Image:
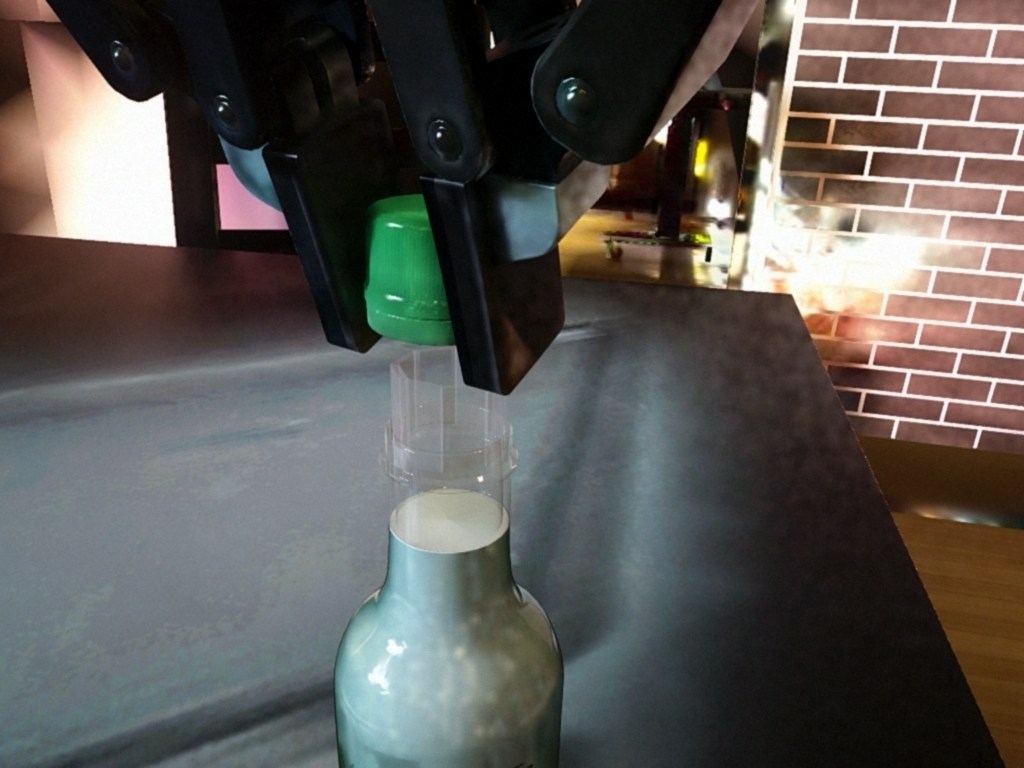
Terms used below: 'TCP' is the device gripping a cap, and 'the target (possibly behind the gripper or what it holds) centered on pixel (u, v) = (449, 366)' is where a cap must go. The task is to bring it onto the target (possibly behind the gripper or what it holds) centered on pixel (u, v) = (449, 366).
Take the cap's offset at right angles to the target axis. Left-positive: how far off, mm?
1.2 mm

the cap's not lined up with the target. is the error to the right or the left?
to the left

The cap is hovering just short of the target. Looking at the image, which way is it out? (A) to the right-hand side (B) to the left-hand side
B

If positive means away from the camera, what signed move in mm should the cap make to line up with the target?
+1.6 mm

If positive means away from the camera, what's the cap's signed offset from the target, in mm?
-1.6 mm

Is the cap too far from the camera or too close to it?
Too close to the camera, by 1.6 mm.
